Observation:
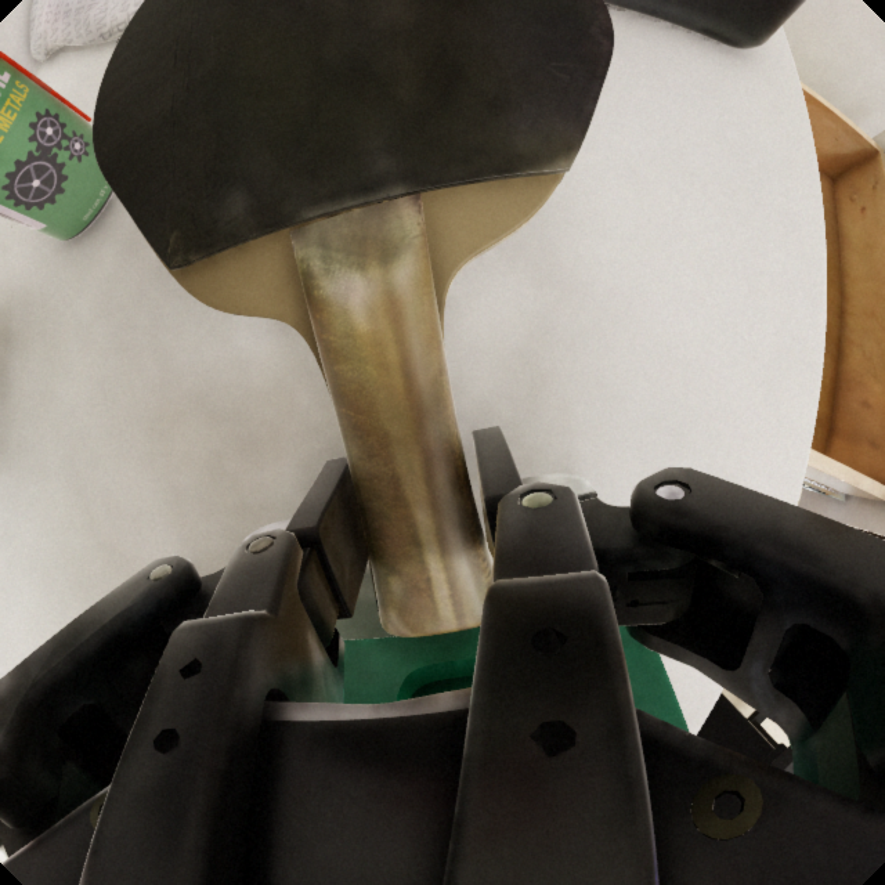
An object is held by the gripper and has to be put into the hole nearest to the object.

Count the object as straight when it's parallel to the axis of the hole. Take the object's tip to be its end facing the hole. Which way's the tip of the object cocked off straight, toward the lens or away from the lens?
Toward
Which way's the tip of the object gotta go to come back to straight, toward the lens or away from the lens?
Away
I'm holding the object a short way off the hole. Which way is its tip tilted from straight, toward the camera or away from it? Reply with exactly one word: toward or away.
toward
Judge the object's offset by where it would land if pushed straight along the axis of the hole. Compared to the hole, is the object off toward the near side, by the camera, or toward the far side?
Toward the far side, 20.0 mm.
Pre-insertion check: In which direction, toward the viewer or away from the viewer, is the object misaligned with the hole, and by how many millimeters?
Away from the viewer, 20.0 mm
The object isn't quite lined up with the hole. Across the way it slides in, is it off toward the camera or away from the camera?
away
